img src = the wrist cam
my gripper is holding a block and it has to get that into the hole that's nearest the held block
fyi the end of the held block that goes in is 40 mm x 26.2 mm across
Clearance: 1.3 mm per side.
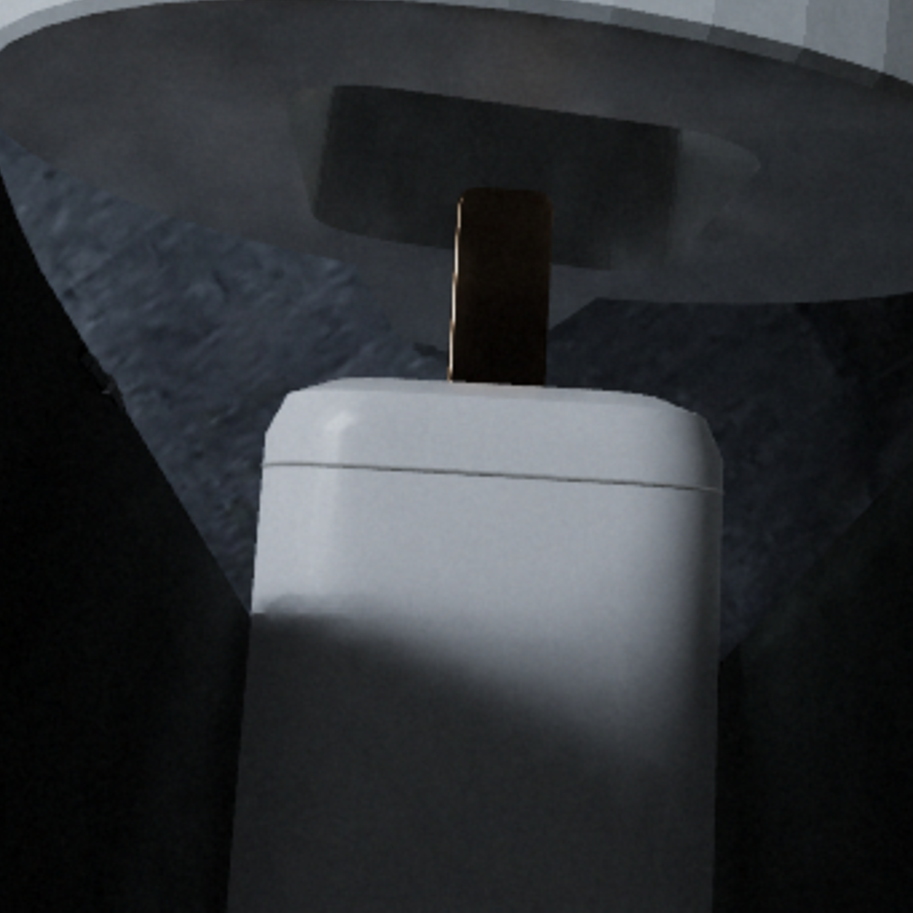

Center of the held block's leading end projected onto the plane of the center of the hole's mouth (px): [507, 190]
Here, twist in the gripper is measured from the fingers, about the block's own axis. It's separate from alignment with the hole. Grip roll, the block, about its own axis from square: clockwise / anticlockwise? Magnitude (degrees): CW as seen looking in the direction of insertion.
0 deg
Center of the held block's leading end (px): [504, 212]
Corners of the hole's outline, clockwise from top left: [276, 71], [785, 142], [654, 278], [316, 231]
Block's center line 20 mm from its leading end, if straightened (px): [466, 504]
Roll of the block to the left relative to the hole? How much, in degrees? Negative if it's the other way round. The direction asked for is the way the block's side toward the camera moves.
3
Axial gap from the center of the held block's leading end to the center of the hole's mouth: 1.6 mm
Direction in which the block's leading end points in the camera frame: [0.06, -0.98, 0.19]
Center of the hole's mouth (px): [503, 195]
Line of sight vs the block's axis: 77 deg
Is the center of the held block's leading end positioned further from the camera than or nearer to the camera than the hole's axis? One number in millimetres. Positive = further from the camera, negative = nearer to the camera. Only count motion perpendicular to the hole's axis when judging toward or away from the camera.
-1.6
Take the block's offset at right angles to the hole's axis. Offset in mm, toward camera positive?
1.6 mm
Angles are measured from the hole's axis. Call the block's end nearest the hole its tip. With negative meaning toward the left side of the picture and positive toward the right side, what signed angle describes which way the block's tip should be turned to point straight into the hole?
+4°
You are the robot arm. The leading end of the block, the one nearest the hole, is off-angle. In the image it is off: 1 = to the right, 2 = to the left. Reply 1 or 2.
2
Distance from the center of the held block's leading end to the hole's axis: 1.6 mm
